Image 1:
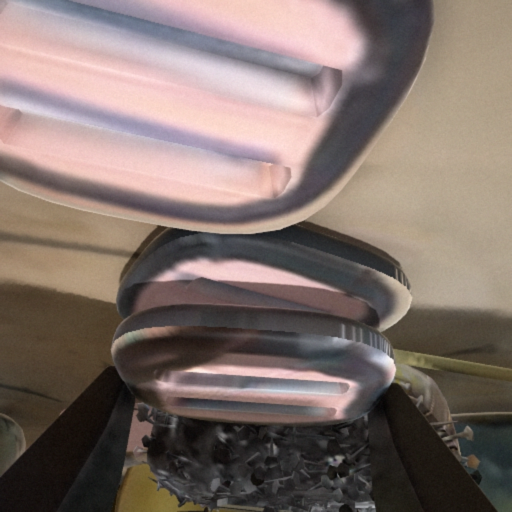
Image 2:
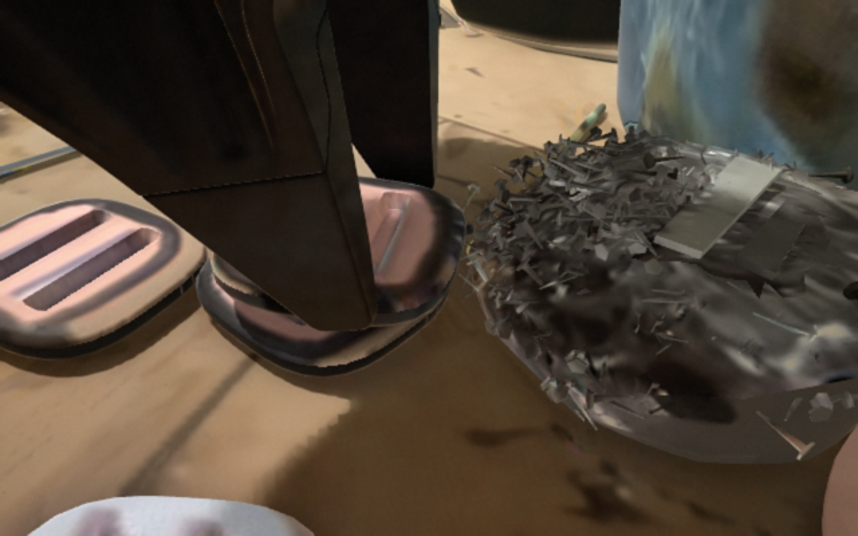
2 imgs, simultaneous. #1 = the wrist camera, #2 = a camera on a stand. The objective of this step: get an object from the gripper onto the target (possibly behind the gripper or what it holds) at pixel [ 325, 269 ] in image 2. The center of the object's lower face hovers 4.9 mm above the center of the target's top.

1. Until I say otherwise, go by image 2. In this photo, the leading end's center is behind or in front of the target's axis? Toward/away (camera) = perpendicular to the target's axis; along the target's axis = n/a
in front
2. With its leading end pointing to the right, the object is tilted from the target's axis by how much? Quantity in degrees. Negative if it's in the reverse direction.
2
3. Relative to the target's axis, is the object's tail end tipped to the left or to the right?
left
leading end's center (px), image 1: (253, 356)
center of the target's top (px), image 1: (256, 320)
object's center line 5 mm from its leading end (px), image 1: (251, 384)
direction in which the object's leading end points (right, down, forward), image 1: [0.07, -0.86, 0.50]
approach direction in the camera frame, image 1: [0.06, -0.88, 0.48]
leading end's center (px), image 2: (345, 254)
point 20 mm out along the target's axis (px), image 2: (322, 184)
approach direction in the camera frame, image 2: [-0.07, 0.81, 0.59]
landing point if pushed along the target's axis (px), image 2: (345, 274)
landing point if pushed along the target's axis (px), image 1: (255, 330)
